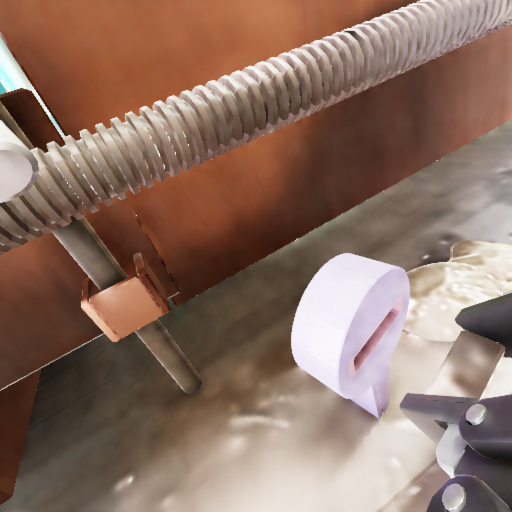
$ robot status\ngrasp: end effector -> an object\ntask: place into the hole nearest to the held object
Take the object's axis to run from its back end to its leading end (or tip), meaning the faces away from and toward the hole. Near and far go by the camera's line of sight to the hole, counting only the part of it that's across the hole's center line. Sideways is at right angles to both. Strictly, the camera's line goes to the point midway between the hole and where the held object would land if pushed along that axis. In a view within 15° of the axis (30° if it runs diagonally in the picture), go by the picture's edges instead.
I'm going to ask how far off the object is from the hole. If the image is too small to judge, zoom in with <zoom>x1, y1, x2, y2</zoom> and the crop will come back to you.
<zoom>302, 270, 512, 480</zoom>
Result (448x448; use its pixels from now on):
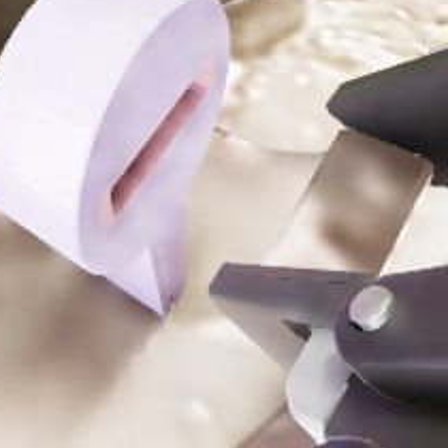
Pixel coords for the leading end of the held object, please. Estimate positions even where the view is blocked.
[296, 212]
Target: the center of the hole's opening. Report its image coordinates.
[162, 136]
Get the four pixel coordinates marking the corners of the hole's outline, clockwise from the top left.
[207, 61], [207, 91], [114, 219], [109, 191]
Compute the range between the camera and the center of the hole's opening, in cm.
14.3 cm
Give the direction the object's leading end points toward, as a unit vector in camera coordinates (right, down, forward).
[-0.63, -0.29, 0.72]
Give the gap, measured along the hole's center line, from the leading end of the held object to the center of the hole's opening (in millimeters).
25.3
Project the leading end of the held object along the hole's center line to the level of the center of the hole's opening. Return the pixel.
[163, 148]
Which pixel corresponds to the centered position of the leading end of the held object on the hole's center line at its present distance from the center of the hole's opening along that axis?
[297, 199]
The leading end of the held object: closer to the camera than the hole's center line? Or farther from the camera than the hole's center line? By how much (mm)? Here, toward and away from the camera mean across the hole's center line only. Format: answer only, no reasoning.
2.9 mm farther
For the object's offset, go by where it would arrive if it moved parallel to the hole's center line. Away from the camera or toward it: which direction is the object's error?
Away from the camera.
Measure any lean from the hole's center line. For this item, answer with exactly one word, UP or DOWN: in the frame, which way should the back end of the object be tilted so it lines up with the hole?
UP
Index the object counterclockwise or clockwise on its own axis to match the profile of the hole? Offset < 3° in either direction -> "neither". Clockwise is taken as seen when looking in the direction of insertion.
Clockwise
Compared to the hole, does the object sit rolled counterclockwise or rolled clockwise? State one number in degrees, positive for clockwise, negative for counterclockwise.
-9
